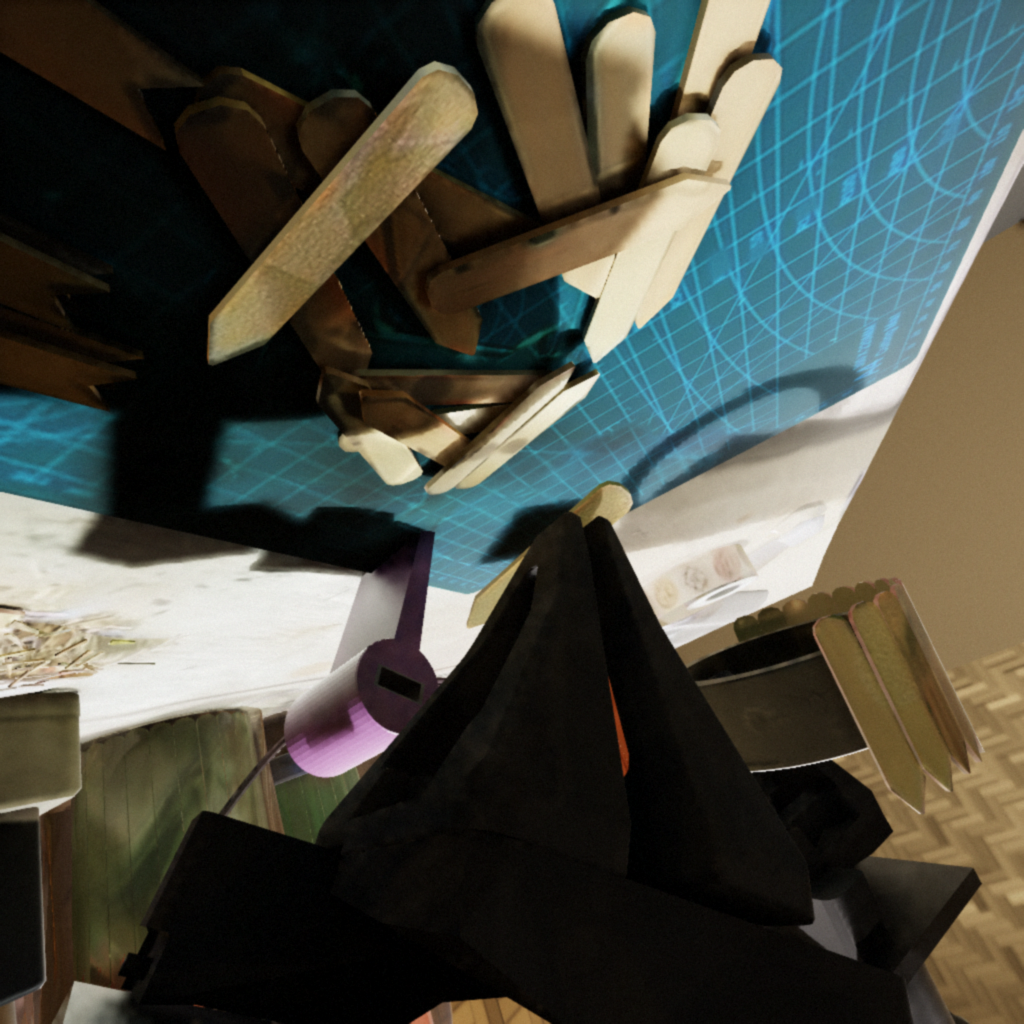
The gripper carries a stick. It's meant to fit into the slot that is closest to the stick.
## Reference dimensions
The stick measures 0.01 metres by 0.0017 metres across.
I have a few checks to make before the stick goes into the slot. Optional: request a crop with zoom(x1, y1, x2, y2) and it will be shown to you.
zoom(320, 590, 530, 800)
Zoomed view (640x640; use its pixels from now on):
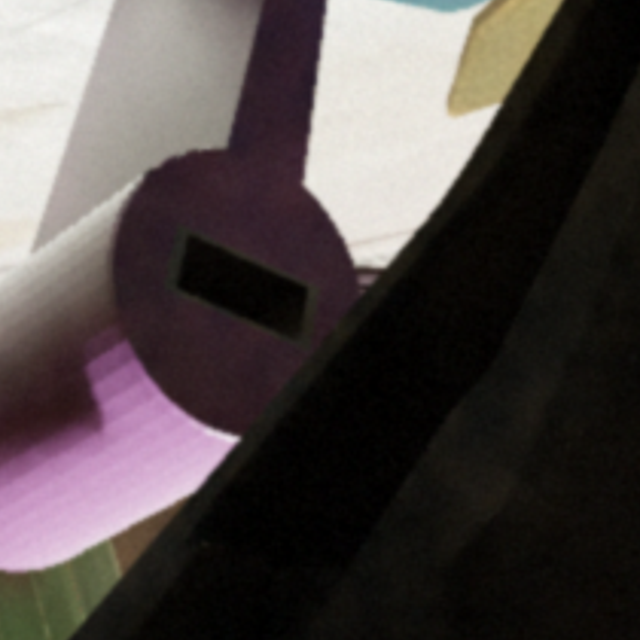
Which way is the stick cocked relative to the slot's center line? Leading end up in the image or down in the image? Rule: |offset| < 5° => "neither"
down
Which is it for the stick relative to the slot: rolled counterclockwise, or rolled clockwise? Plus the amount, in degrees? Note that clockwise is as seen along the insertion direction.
clockwise, 2°
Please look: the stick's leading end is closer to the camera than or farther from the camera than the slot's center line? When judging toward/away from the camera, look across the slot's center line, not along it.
farther
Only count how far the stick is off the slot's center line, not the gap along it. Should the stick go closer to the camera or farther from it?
Closer
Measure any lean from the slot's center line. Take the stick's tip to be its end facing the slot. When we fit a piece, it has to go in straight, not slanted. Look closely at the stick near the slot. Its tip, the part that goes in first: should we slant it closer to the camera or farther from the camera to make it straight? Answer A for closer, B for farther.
B
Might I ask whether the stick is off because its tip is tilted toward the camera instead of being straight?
Yes
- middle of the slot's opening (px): (244, 288)
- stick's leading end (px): (450, 109)
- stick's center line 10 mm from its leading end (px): (524, 44)
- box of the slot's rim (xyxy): [176, 233, 308, 342]
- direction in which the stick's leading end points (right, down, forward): [-0.67, 0.64, 0.38]
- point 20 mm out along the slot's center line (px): (371, 208)
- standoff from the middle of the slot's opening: 30.8 mm
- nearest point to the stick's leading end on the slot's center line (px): (448, 160)
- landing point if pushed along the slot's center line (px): (249, 239)
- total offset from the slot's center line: 5.1 mm
